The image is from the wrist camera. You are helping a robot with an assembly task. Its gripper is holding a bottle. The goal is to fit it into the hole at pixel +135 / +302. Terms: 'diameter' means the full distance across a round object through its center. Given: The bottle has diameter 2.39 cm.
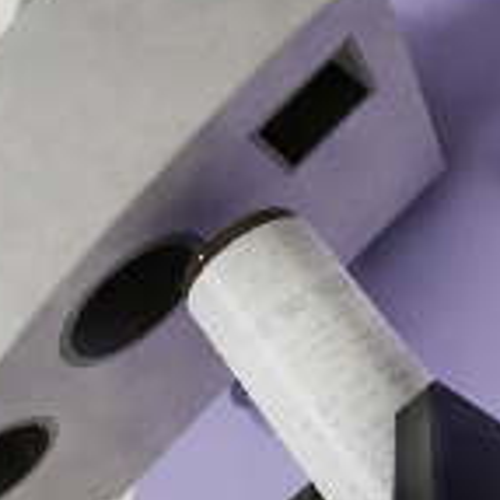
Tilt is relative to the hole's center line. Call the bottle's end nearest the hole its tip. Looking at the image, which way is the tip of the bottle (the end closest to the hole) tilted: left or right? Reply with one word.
right
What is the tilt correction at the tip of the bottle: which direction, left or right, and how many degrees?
Left, 6°
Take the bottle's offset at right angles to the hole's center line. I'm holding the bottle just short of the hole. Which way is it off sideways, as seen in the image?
Right.
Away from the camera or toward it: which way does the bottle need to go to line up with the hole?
away
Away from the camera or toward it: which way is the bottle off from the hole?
toward
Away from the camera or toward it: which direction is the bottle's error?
Toward the camera.
